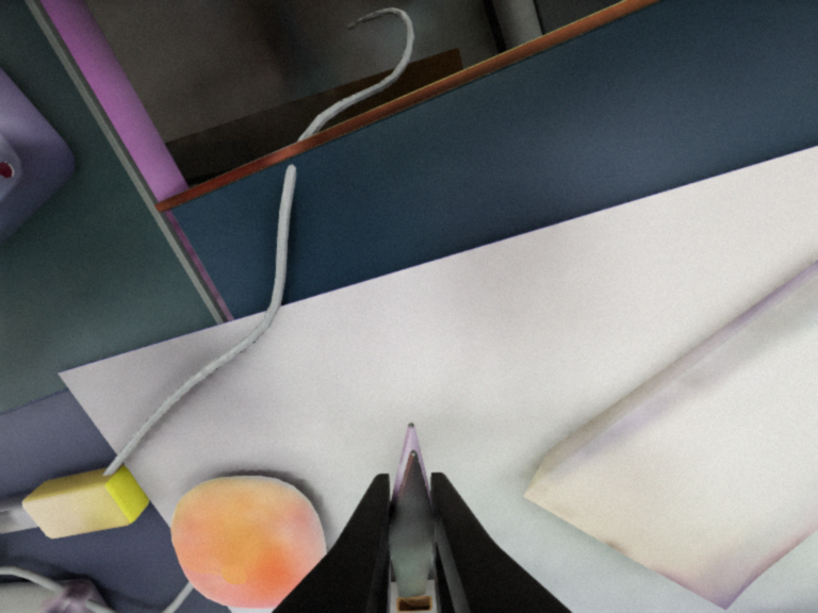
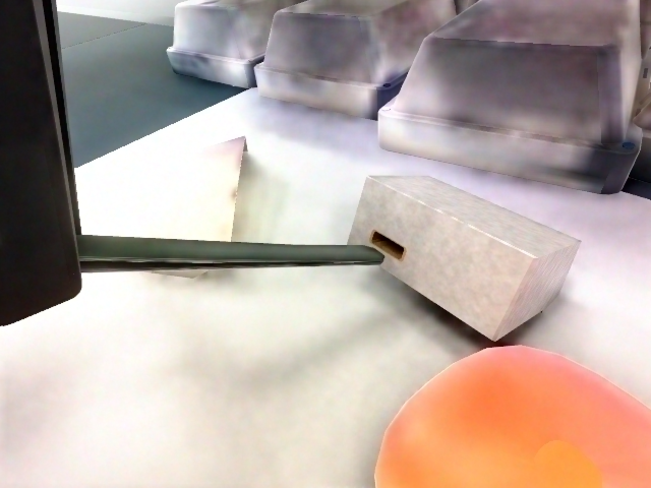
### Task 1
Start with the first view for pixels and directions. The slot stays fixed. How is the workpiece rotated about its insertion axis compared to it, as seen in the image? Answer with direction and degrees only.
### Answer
counterclockwise 4 degrees
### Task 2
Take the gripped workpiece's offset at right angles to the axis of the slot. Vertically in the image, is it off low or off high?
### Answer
High
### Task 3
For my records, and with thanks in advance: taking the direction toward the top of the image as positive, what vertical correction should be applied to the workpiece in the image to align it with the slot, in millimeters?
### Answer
-2.8 mm
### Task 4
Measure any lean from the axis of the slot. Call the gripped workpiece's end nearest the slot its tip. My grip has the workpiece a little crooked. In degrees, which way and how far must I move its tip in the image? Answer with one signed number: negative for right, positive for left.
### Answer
-15°
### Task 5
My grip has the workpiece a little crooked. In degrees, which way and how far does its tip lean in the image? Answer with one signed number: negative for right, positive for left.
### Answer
15°
